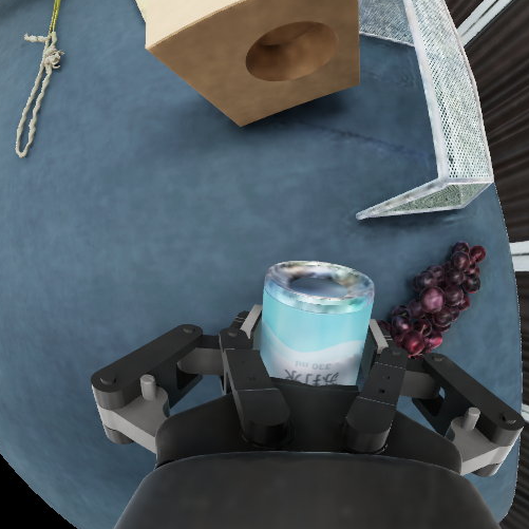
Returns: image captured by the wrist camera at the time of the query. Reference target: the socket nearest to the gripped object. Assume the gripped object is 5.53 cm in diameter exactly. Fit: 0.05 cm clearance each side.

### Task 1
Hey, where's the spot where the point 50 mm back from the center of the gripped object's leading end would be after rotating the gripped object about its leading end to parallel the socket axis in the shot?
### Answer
(350, 362)

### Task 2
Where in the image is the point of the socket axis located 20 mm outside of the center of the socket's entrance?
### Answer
(302, 81)

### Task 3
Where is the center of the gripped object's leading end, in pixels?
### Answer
(321, 276)

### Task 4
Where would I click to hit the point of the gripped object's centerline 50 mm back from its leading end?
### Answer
(310, 357)

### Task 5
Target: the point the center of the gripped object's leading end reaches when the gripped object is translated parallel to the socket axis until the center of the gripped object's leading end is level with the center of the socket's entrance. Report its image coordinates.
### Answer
(258, 66)

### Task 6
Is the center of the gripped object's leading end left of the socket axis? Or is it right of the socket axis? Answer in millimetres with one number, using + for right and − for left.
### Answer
-21.4

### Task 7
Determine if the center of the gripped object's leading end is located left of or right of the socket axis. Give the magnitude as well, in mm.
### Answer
Left, 21.4 mm

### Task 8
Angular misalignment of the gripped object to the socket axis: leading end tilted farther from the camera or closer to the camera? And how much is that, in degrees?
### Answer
Closer, 12 degrees

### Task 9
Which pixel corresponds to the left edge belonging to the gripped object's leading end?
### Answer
(266, 270)

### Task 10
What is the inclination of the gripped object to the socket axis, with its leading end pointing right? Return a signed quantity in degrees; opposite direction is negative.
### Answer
25

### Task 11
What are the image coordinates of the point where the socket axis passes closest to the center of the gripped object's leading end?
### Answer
(362, 264)

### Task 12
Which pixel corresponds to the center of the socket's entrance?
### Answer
(292, 54)
